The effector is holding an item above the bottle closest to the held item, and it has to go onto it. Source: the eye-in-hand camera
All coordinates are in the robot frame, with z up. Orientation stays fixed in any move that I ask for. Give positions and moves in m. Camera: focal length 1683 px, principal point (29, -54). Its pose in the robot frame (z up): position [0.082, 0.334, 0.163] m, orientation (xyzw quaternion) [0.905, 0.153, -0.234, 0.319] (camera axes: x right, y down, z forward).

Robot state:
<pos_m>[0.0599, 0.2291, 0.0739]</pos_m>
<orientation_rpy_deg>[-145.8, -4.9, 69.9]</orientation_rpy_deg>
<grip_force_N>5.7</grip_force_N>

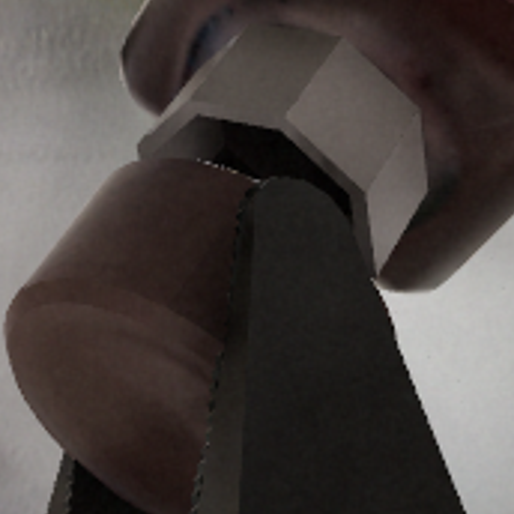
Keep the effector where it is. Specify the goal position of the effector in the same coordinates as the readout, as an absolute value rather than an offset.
[0.0599, 0.2291, 0.0739]

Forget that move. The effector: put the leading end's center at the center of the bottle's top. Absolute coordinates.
[0.0574, 0.2298, 0.0668]
